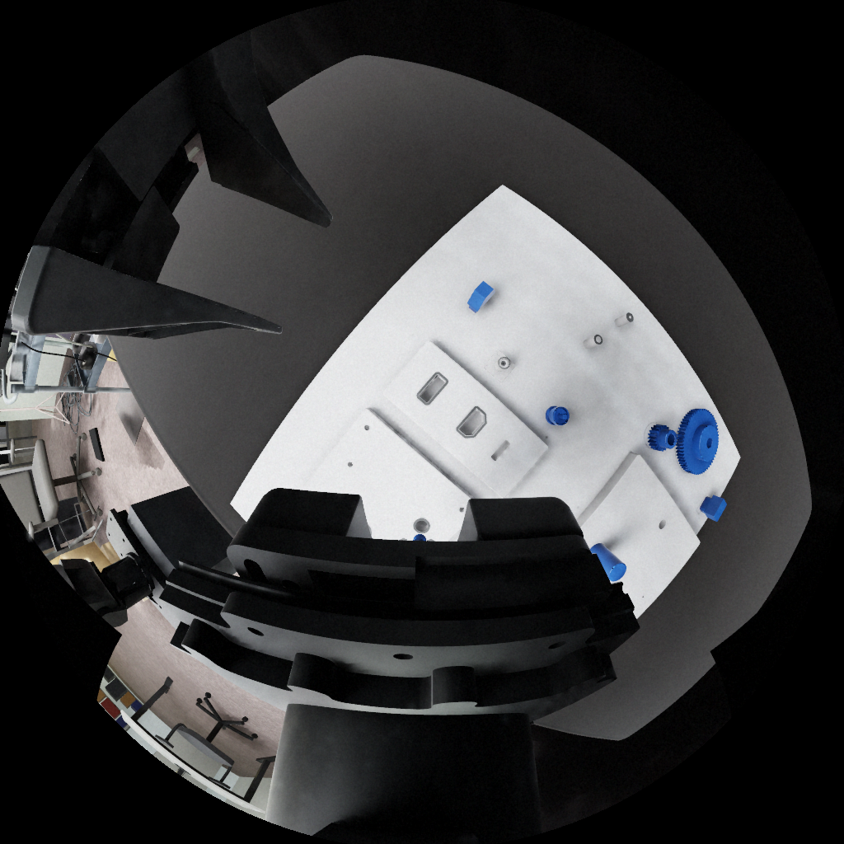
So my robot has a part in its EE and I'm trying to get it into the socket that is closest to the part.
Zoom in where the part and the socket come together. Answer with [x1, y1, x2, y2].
[380, 490, 480, 590]
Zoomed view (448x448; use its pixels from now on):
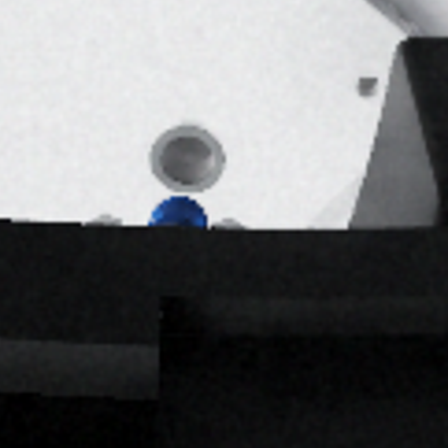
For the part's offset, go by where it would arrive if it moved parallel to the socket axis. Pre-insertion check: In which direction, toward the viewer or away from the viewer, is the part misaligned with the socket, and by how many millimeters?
Toward the viewer, 5 mm
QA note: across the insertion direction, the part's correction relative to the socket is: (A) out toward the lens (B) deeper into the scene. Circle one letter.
B
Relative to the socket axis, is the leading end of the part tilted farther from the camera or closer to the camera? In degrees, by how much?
Unclear from this view: probably between 10° closer and 35° farther. I'd look again from closer, or from another side.
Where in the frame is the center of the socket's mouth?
(187, 160)
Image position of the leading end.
(179, 221)
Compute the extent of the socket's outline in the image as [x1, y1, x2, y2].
[160, 135, 213, 183]
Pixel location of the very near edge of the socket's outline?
(191, 135)
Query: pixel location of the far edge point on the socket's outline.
(183, 184)
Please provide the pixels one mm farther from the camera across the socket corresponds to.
5.5
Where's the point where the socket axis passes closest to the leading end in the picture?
(171, 252)
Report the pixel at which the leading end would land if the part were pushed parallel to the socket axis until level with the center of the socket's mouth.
(194, 132)
